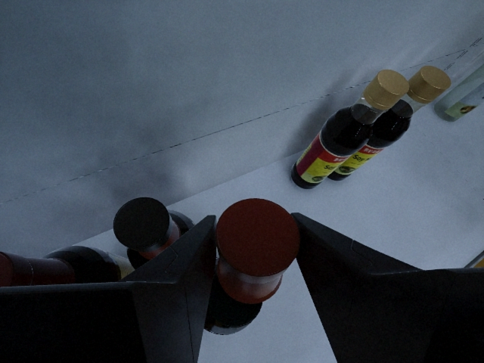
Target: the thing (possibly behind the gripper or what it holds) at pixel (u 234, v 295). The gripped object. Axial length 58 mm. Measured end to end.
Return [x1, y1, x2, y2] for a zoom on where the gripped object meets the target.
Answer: [160, 180, 340, 360]
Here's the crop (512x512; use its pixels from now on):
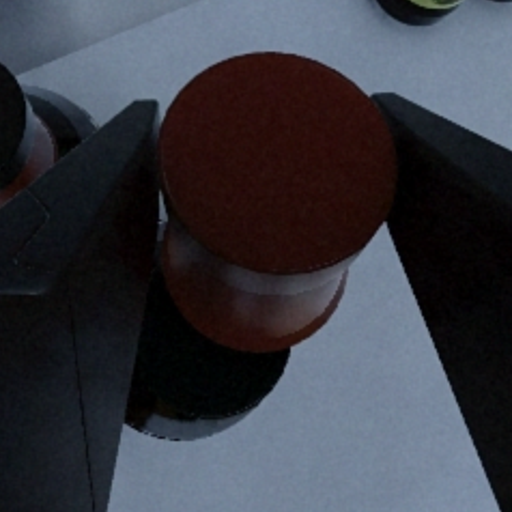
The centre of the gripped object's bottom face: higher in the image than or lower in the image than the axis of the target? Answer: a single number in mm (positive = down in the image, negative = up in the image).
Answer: -15
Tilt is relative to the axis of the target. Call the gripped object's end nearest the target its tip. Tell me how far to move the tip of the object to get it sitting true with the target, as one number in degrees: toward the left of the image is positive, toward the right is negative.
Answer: 6°
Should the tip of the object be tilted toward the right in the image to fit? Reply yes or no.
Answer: no
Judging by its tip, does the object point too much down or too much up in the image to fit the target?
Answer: down
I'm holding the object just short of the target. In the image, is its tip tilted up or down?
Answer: Down
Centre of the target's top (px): (212, 329)
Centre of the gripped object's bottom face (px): (254, 251)
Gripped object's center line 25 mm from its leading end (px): (264, 219)
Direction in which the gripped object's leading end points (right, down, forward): [-0.04, 0.55, 0.84]
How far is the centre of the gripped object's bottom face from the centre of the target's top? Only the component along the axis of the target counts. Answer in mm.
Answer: Can't tell exactly from nearly end-on: probably 0 to 14 mm. A look from the side would settle it.
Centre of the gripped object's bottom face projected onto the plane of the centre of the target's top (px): (250, 253)
